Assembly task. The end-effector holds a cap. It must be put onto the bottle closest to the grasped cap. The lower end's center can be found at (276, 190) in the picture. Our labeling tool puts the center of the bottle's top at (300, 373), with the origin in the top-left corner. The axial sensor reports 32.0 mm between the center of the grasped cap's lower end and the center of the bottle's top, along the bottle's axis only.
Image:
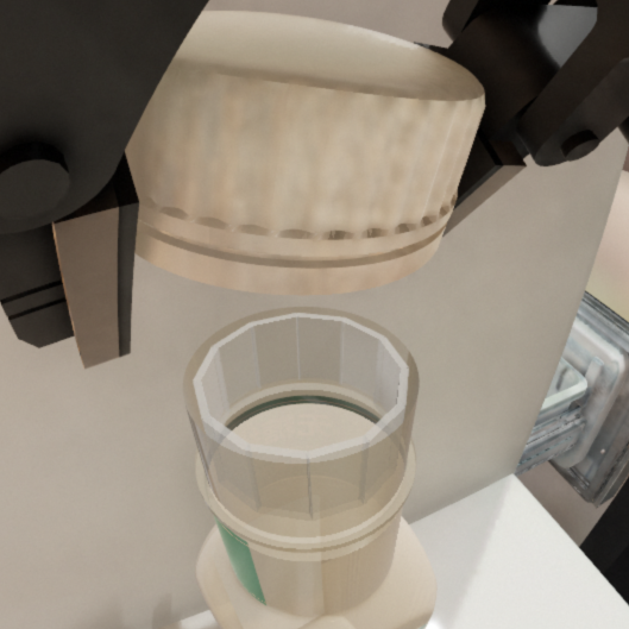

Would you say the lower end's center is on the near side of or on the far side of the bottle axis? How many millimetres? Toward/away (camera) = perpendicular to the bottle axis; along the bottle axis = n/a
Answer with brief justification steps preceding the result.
Lower end at (276, 190), bottle at (300, 373)
Gap along the axis ≈ 32.0 mm
Pushed straight on, it lands at (286, 387)
Its miss has a component of 13.2 px to the near side
Scale that way ≈ 4.13 px/mm
Offset = 13.2 / 4.13 = 3.2 mm
Answer: near side, 3.2 mm

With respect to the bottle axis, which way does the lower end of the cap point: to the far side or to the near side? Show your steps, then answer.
If it were straight, the cap would be seen about 71° from end-on
It's seen about 63° from end-on
Its tail end leans 71 - 63 = 8° to the near side, so its lower end points to the far side
Answer: far side
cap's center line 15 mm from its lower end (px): (295, 72)
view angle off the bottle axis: 49°
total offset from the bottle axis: 4.1 mm
